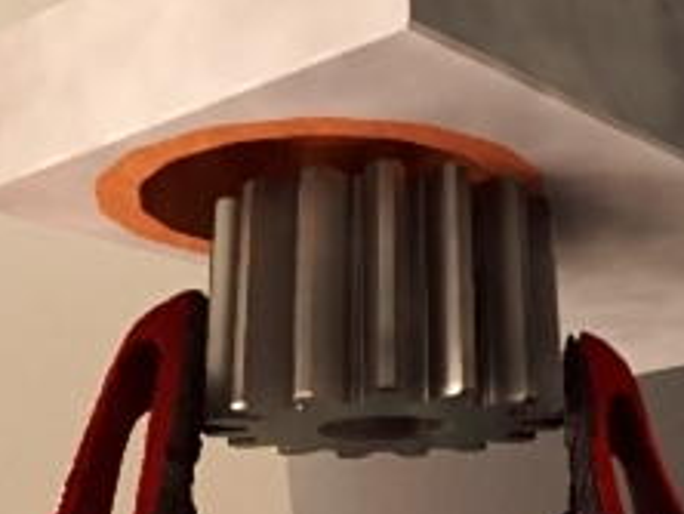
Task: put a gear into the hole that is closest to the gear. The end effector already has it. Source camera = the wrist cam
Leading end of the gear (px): (383, 216)

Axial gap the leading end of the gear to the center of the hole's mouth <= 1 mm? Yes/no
Yes
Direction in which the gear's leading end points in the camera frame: [-0.03, -0.87, 0.50]

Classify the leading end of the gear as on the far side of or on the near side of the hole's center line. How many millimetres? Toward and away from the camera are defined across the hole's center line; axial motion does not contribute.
6 mm to the far side
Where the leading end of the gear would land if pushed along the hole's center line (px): (383, 214)
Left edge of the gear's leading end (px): (211, 217)

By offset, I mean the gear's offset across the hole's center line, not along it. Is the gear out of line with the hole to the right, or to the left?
right
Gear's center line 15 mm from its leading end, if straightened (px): (385, 338)
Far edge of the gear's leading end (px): (380, 264)
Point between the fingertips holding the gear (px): (387, 302)
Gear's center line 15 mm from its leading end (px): (383, 338)
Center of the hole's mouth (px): (323, 200)
